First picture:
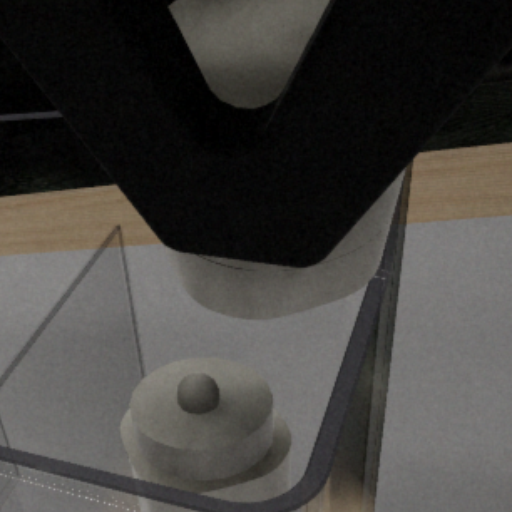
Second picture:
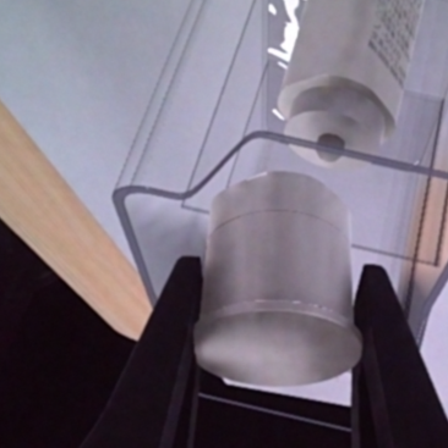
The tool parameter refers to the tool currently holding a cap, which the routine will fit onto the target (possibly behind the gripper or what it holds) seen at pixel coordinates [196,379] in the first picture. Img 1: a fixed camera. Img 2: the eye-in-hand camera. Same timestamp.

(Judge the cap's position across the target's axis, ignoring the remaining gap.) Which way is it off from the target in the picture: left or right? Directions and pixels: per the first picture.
Right
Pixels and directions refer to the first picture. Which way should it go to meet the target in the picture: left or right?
Left
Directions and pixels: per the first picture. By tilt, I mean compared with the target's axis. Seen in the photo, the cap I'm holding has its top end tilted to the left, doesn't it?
No
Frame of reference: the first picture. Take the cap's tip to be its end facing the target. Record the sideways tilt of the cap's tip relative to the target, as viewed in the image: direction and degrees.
Left, 3.9°
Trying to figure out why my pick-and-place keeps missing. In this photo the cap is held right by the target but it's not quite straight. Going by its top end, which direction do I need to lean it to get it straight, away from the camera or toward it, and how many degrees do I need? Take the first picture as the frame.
Away from the camera, 14.0°
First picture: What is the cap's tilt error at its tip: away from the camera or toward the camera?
The tip is off by 14.0° away from the camera.
